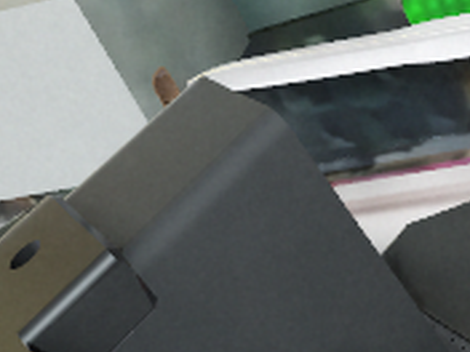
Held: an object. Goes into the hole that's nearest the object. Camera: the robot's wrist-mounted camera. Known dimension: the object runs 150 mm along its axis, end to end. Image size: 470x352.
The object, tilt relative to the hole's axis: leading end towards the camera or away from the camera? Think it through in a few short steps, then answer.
Leading end at [187, 84]
50 mm back along its center line: [419, 43]
If it were straight, that would be at [449, 31]
The difference has a component of 26.1 px towards the camera
At about 2.79 px/mm, that's 26.1 / 2.79 = 9.4 mm
Its back end leans asin(9.4 / 50) = 11° that way, so its leading end points away from the camera
Answer: Away
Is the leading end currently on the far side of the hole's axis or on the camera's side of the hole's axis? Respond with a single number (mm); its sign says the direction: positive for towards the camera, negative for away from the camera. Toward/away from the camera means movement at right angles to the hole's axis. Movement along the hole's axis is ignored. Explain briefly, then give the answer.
Leading end at [187, 84], hole at [167, 91]
Gap along the axis ≈ 2.1 mm
Pushed straight in, it lands at [177, 87]
Its miss has a component of 10.4 px away from the camera
Scale that way ≈ 3.77 px/mm
Offset = 10.4 / 3.77 = 2.8 mm
Answer: -2.8
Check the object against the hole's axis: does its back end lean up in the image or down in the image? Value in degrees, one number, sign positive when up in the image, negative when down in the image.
-1
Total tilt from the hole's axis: 11 degrees
